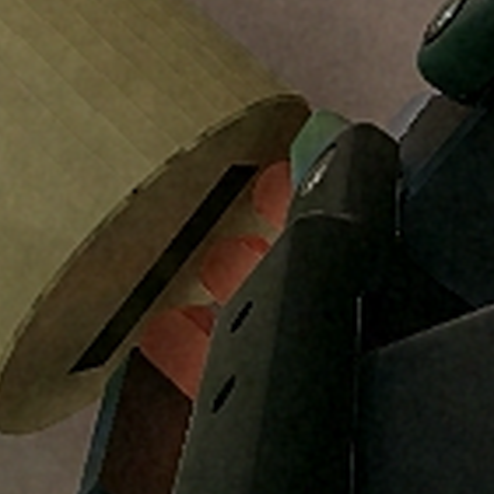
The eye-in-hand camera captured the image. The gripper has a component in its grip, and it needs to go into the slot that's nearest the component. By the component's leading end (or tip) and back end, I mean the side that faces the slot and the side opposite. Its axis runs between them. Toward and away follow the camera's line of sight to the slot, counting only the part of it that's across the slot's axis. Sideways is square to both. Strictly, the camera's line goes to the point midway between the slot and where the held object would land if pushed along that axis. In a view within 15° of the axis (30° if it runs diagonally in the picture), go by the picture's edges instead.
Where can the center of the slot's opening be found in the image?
[165, 268]

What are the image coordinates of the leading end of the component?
[215, 246]

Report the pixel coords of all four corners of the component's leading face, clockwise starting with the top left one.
[276, 152], [297, 155], [157, 333], [130, 339]

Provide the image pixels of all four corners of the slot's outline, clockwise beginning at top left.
[231, 165], [260, 166], [103, 365], [66, 375]

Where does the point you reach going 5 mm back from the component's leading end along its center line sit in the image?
[243, 272]

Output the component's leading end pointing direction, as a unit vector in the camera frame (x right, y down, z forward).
[-0.72, -0.59, 0.36]

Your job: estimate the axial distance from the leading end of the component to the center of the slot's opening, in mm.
3 mm

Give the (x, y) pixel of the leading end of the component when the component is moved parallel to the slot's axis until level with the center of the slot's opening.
[200, 231]

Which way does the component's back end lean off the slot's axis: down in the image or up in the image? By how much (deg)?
0 degrees

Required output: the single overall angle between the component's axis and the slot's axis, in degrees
0 degrees
